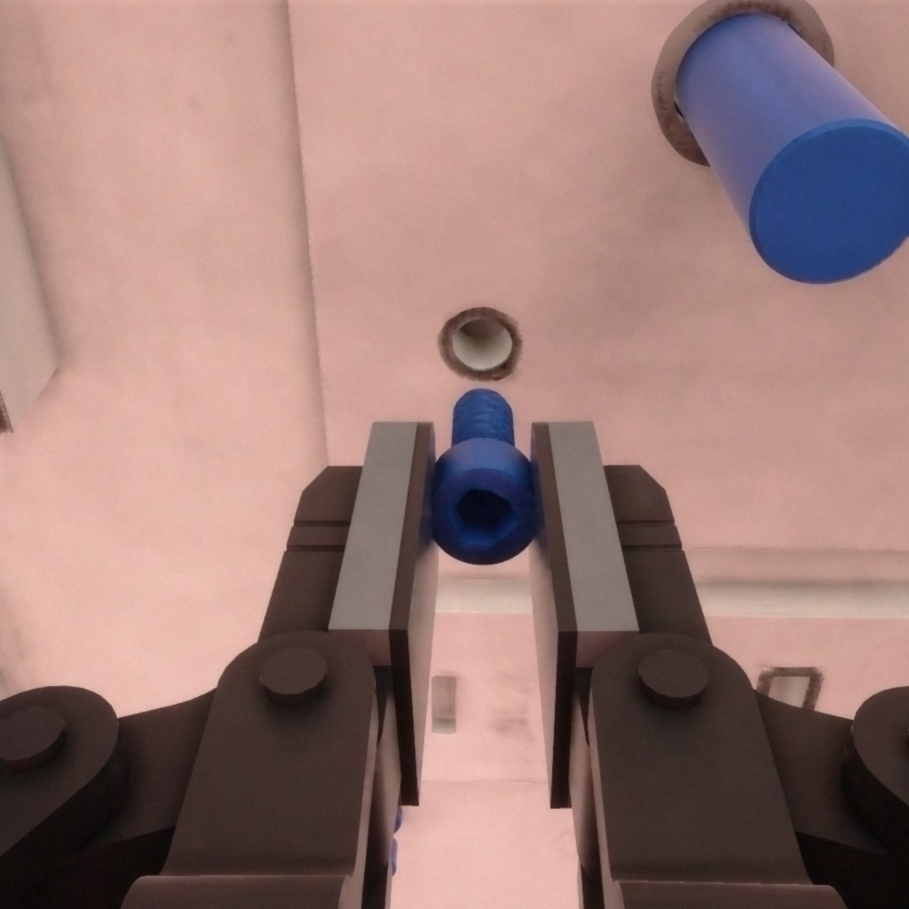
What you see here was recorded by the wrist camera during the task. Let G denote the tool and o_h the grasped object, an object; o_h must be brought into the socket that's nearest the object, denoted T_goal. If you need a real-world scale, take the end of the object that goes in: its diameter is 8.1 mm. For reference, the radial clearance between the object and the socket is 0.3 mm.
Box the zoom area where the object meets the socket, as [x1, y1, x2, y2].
[250, 300, 640, 690]
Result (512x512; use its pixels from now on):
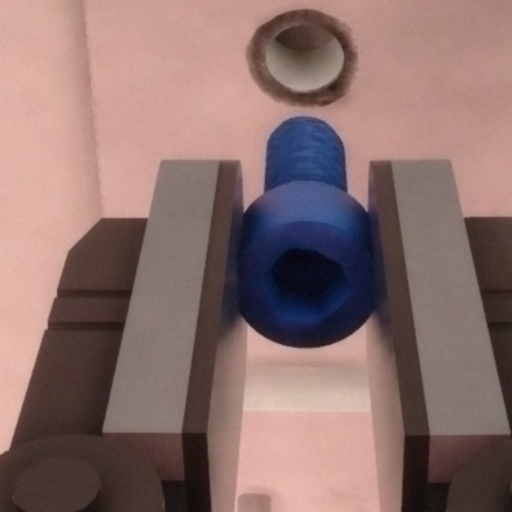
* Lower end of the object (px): (305, 152)
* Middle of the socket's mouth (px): (304, 59)
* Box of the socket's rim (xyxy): [265, 24, 343, 94]
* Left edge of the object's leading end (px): (265, 152)
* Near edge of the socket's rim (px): (304, 24)
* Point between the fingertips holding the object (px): (304, 294)
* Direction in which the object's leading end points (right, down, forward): [0.02, -0.44, 0.90]
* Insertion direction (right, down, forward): [0.02, -0.59, 0.81]
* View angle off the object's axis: 24°
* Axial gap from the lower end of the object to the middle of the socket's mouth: 15.7 mm
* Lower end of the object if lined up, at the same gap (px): (305, 136)
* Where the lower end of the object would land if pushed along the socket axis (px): (304, 75)
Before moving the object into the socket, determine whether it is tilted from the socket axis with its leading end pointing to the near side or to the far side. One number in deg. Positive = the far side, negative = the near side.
10
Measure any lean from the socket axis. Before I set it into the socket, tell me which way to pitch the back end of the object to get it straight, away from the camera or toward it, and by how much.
Away from the camera by 10°
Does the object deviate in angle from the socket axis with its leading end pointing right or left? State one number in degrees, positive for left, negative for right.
0
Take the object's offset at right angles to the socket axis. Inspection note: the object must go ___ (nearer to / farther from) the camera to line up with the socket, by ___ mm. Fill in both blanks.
Nearer to, 2.0 mm
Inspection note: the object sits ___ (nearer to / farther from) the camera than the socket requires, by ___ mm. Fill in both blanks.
Farther from, 2.0 mm
